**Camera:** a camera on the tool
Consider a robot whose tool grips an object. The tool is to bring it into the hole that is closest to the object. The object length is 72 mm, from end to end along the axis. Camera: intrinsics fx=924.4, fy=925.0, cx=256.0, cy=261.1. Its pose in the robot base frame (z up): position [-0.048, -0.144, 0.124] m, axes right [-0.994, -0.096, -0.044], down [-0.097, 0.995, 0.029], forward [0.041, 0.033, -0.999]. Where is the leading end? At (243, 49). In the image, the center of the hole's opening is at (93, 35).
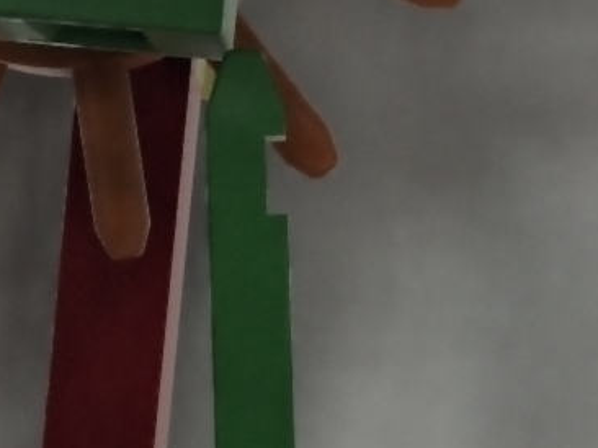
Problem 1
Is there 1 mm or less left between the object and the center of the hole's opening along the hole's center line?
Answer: Yes

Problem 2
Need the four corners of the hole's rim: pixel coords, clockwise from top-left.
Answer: (35, 22), (134, 31), (147, 47), (56, 39)

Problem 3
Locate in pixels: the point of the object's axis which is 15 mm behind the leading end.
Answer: (250, 287)

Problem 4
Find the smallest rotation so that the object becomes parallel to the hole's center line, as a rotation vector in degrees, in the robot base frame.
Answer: [0, 0, -7]

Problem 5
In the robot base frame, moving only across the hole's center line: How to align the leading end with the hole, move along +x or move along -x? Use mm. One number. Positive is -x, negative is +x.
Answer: -9.8

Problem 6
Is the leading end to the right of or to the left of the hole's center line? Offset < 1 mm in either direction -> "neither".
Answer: Right

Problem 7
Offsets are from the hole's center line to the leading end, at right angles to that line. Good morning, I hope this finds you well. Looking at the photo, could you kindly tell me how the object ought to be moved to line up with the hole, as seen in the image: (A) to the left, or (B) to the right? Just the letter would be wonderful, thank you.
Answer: A

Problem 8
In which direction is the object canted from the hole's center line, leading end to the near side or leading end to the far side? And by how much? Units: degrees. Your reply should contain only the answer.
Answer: 1° to the far side

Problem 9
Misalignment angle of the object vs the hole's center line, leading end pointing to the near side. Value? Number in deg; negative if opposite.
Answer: -1

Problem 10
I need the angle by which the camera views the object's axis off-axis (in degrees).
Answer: 80

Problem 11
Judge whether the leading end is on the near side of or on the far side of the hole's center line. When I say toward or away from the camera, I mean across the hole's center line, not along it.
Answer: Near side

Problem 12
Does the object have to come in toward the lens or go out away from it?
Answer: out

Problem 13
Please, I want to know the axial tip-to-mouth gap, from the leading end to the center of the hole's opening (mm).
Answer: 0.3

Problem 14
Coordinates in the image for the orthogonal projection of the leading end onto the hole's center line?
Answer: (93, 40)

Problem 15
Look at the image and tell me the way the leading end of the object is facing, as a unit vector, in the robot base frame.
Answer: [0.13, -0.99, 0.02]

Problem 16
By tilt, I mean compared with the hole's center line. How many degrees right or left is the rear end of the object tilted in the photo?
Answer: 7° right.

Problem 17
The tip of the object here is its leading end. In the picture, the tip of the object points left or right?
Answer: left

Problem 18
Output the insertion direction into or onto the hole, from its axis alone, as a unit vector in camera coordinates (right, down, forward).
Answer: [0.10, -0.99, -0.05]

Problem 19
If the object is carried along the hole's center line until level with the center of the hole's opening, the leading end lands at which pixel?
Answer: (243, 45)

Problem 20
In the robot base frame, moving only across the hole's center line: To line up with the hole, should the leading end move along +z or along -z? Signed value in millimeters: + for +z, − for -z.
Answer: -1.2
